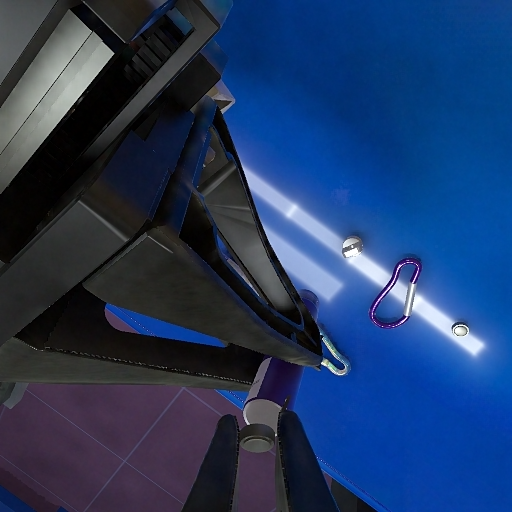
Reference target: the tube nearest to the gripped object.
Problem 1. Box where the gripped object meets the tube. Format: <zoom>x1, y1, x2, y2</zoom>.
<zoom>210, 370, 310, 470</zoom>
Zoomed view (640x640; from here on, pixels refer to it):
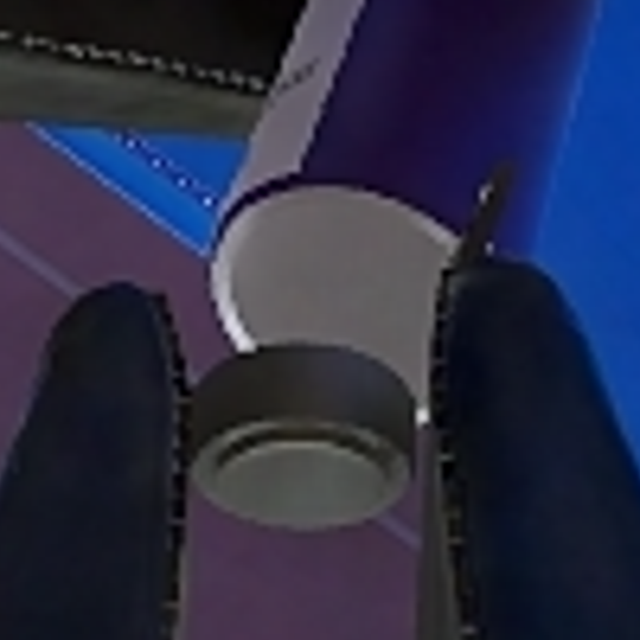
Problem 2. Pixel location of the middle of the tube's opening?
(358, 306)
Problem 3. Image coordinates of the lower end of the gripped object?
(302, 398)
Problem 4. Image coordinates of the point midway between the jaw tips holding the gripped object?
(308, 377)
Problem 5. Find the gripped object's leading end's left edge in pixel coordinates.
(190, 386)
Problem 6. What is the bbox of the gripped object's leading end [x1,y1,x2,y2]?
[189, 338, 415, 456]
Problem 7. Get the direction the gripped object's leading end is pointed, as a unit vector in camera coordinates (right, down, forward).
[0.02, -0.61, 0.79]
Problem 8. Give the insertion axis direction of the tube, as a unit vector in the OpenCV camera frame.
[0.28, -0.39, 0.88]
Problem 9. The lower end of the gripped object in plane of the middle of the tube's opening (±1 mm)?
no
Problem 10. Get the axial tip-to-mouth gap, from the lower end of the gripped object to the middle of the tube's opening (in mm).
4.8 mm
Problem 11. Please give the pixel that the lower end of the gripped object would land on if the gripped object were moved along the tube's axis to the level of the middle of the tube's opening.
(336, 306)
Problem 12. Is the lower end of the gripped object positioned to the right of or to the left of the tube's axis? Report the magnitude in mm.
left, 0.8 mm
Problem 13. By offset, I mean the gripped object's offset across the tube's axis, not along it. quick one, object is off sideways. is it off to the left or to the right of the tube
to the left
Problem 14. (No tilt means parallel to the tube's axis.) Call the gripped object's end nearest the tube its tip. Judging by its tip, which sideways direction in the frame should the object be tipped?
Right
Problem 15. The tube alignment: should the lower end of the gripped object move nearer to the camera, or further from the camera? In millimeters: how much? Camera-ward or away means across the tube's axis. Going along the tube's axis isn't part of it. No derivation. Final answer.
nearer, 0.5 mm
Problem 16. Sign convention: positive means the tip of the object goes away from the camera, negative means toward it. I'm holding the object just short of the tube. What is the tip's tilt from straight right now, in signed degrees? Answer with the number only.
-10
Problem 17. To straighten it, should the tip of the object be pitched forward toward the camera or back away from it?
The tip should be pitched back away from the camera.
